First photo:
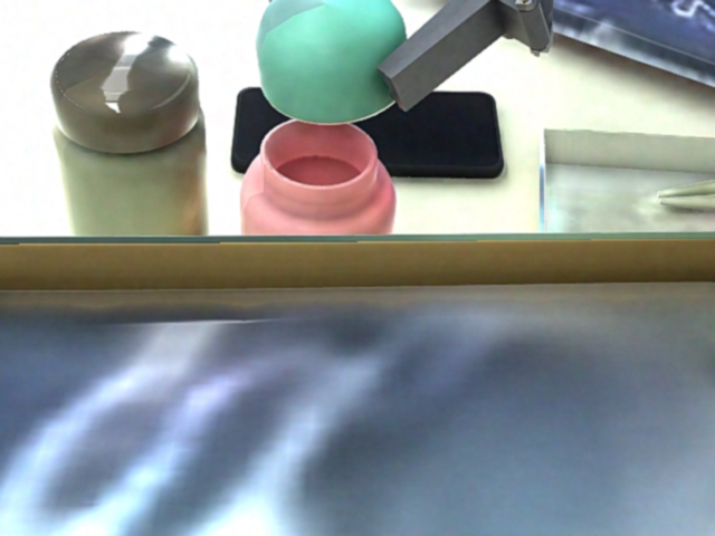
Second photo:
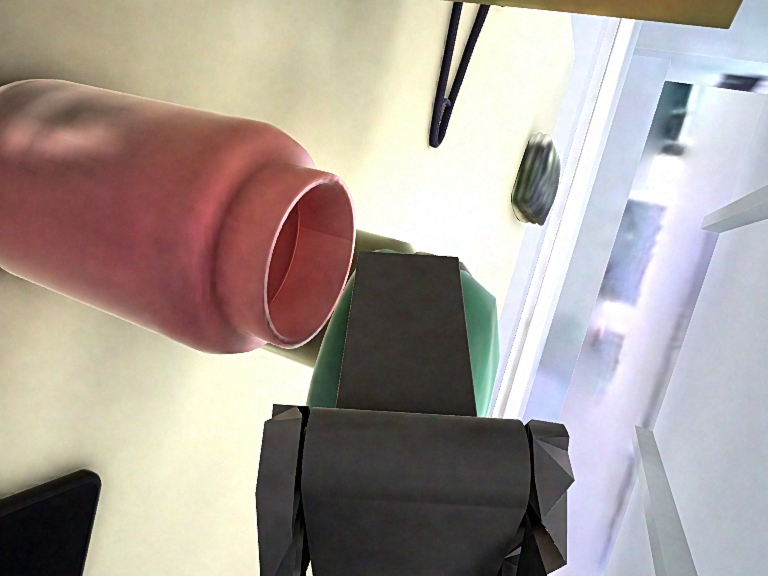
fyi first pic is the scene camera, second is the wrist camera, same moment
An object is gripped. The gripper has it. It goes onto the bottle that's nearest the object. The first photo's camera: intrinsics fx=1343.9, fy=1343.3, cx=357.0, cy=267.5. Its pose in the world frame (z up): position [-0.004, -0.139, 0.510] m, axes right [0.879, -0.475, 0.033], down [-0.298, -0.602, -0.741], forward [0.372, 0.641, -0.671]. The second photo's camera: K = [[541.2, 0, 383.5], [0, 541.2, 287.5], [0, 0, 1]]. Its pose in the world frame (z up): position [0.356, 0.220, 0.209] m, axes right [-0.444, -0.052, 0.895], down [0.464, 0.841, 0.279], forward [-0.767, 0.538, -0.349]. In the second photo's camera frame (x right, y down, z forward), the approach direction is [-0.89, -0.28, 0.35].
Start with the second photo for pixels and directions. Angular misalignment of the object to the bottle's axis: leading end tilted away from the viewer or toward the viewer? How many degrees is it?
toward, 7 deg

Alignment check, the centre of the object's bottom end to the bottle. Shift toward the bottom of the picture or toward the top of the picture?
up

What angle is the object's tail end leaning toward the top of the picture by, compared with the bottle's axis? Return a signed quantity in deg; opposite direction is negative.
3

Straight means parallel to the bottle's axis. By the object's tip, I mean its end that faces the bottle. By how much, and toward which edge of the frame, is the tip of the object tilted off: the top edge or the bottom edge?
3° toward the bottom edge

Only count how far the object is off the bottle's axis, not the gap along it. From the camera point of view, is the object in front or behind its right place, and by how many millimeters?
In front, 2.0 mm

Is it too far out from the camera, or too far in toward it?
Too far in toward the camera, 2.0 mm.
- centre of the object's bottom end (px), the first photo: (335, 77)
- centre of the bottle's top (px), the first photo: (318, 152)
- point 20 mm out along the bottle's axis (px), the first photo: (319, 117)
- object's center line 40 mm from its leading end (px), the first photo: (325, 5)
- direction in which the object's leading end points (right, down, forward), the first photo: [0.10, 0.71, 0.69]
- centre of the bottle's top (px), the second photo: (314, 263)
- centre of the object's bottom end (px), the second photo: (351, 369)
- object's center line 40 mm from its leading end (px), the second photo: (486, 409)
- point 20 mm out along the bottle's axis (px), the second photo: (370, 280)
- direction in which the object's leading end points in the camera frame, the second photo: [-0.94, -0.24, 0.23]
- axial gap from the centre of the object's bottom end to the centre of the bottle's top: 24.5 mm
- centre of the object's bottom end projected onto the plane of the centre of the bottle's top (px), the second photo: (282, 343)
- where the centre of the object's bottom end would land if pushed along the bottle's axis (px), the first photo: (334, 120)

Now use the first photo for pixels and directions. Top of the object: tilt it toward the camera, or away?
Away

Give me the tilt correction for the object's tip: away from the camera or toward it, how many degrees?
Toward the camera, 2°
